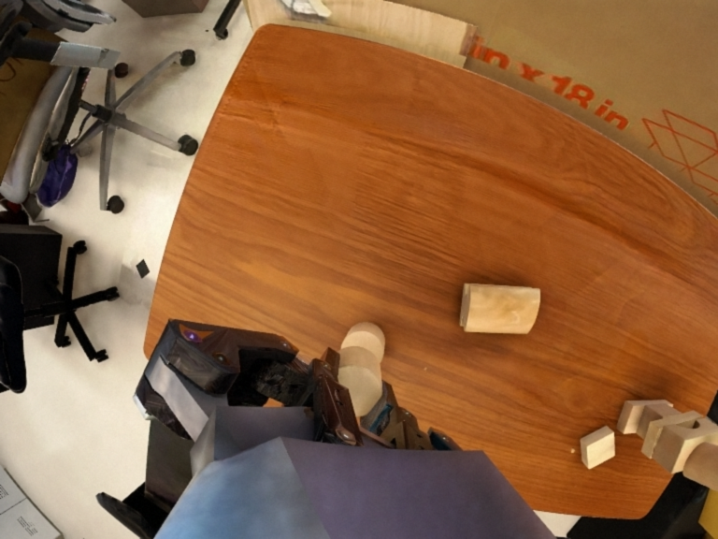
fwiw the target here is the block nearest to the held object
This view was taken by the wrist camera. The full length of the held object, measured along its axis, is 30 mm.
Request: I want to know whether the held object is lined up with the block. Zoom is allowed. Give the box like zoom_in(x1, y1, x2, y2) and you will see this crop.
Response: zoom_in(300, 320, 400, 420)
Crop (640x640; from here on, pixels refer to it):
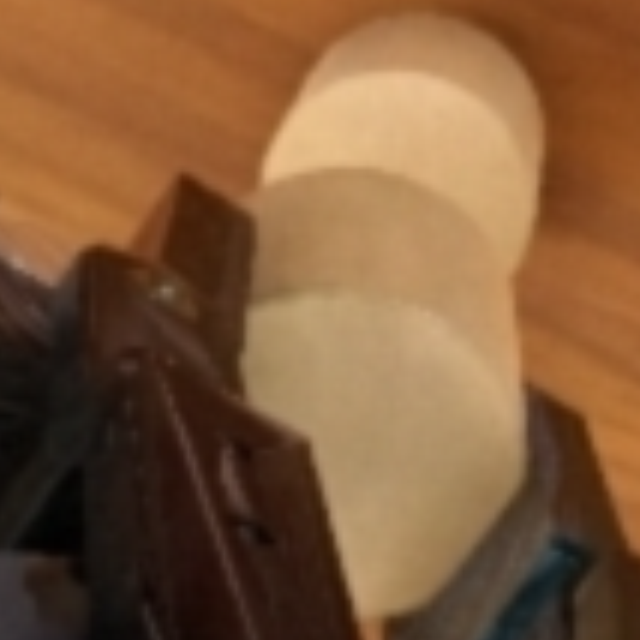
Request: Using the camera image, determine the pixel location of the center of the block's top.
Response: x=396, y=204
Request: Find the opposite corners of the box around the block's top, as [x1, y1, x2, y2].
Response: [259, 70, 534, 334]
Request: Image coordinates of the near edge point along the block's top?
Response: x=444, y=77
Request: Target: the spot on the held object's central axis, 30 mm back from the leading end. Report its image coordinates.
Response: x=333, y=466
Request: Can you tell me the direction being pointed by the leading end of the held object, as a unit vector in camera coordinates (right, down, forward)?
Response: [0.03, -0.09, 1.00]
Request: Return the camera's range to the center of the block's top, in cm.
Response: 22.6 cm
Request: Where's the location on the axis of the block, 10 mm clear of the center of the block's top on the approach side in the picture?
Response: x=385, y=232
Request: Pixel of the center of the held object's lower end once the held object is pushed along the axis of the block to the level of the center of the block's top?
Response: x=392, y=204
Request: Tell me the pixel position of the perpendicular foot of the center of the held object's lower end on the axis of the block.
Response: x=353, y=316
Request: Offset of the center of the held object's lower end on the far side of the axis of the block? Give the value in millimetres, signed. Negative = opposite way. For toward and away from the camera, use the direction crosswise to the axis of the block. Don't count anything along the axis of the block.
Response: 0.2
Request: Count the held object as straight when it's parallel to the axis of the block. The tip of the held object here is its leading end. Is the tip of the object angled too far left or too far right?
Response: Too far left
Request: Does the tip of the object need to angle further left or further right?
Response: Further right
